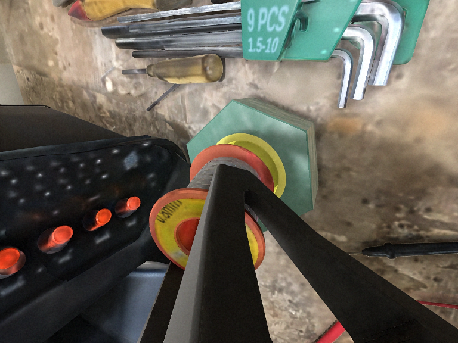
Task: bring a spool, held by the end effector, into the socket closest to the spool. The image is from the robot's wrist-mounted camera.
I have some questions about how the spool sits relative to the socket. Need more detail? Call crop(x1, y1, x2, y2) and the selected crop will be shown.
crop(170, 80, 330, 240)
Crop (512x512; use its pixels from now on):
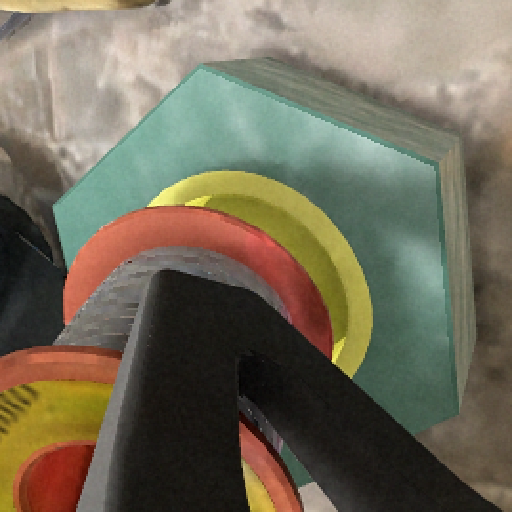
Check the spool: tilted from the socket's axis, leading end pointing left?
yes
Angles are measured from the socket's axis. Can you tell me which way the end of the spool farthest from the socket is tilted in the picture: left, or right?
Right
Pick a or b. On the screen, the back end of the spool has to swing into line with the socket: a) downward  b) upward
b
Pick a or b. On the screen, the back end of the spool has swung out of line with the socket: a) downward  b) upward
a
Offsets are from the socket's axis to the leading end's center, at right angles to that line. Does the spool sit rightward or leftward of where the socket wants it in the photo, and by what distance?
Rightward, 4.9 mm
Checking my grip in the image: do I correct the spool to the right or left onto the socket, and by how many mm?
Left, 4.9 mm
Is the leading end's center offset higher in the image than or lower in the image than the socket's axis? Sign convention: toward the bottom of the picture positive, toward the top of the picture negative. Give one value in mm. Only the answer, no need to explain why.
-7.3
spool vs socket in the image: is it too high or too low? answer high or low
high
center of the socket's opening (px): (237, 301)
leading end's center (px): (195, 327)
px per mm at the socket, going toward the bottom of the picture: 4.3
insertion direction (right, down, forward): [0.42, -0.31, 0.85]
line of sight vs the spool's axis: 36°
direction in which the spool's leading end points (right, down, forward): [0.25, -0.49, 0.83]
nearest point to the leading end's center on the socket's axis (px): (170, 360)
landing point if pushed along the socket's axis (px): (259, 272)
